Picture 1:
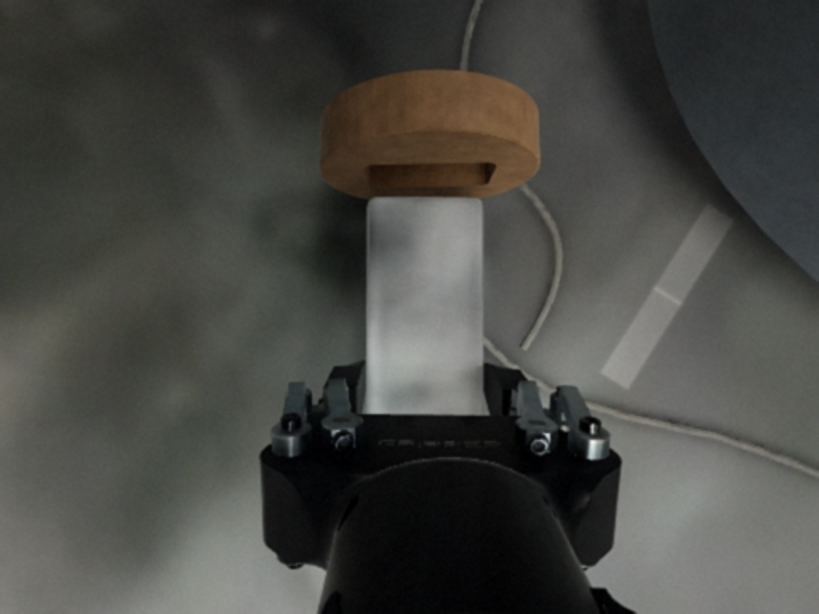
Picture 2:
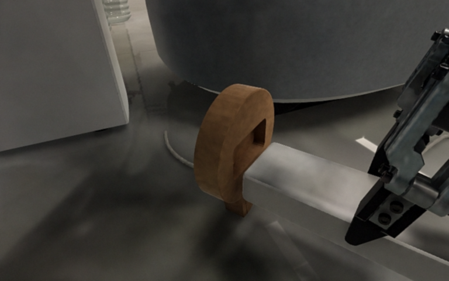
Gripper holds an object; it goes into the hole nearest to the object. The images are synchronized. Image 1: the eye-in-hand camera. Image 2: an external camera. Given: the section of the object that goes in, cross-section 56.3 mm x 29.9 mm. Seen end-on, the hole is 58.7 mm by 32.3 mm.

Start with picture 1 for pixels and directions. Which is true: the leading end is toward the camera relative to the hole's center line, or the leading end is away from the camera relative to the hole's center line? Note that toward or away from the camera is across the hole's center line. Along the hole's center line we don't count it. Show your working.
Picture 1: leading end at (424, 202), hole at (429, 176)
Picture 2: leading end at (257, 168), hole at (250, 147)
Let g be the gap along the axis, d the offset away from picture 1's camera, and s the offset to the right in picture 1
s ≈ -2.5 mm
In picture 1 it looks 12.9 mm out along the axis: 0.95 g + 0.32 d = 12.9
In picture 2 it looks 15.4 mm across the axis (down is positive): 0.76 d - 0.65 s = 15.4
Solving: g = 7.5 mm, d = 18.1 mm
=> Away

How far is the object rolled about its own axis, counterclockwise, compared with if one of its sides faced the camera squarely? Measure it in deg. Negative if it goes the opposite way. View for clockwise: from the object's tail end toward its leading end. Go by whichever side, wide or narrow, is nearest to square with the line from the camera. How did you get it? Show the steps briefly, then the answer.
Across its leading end, its midline runs from (371, 202) to (477, 203)
Square to the camera, that would run from (371, 202) to (477, 202)
So it's rolled about 2° clockwise
=> -2
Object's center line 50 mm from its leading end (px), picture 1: (424, 302)
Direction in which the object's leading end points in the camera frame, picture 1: [0.01, -1.00, 0.03]
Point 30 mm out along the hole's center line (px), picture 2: (284, 158)
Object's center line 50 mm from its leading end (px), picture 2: (314, 191)
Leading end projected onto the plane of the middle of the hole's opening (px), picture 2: (249, 165)
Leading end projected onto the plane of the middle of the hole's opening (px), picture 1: (424, 188)
